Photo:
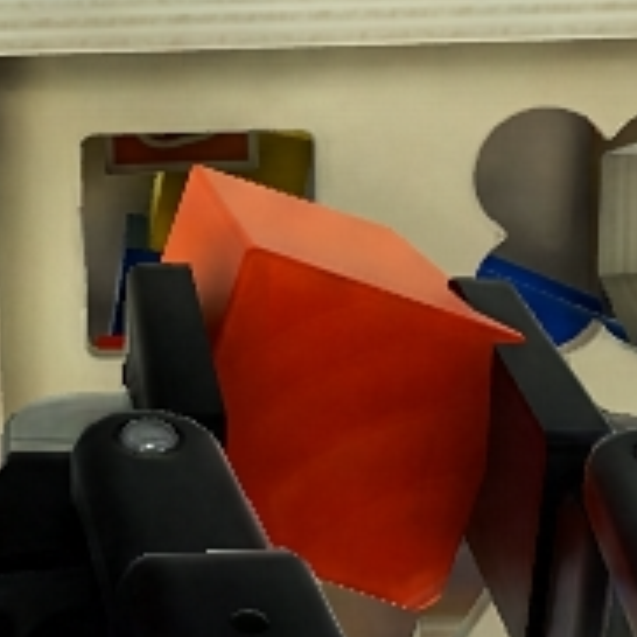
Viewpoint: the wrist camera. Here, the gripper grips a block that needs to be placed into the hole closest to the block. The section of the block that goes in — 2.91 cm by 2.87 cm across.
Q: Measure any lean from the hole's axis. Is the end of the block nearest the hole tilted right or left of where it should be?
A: left
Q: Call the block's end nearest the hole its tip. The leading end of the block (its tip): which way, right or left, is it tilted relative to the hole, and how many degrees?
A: Left, 4°
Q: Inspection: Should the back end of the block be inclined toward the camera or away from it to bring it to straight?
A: The back end should be inclined 5° away from the camera.
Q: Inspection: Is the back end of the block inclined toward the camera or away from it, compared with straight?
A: The back end is inclined 5° toward the camera.
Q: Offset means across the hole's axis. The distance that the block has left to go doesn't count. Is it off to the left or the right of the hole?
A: right
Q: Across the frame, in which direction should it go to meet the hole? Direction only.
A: left
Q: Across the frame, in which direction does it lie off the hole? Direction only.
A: right
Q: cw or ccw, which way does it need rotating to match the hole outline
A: ccw
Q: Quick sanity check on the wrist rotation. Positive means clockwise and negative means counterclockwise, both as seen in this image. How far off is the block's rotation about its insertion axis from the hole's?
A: 20°
